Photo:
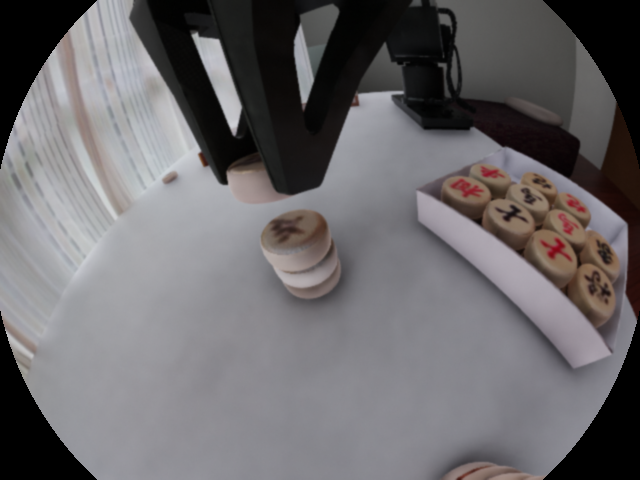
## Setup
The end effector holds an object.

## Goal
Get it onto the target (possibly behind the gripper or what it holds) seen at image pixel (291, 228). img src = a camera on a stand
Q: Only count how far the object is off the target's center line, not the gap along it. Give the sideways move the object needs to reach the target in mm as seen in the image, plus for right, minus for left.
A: +0.9 mm
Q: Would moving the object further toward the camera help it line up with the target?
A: No
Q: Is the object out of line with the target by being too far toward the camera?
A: Yes
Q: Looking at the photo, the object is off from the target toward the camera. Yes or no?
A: Yes
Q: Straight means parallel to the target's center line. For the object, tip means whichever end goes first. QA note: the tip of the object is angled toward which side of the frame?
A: Left
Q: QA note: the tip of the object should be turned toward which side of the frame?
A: Right
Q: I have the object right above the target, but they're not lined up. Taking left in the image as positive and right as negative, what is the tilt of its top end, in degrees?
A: -6°
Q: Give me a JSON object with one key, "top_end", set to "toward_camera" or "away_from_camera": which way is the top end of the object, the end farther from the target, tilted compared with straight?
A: {"top_end": "away_from_camera"}
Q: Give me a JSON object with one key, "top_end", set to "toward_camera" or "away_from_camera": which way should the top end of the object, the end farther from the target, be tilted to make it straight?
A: {"top_end": "toward_camera"}
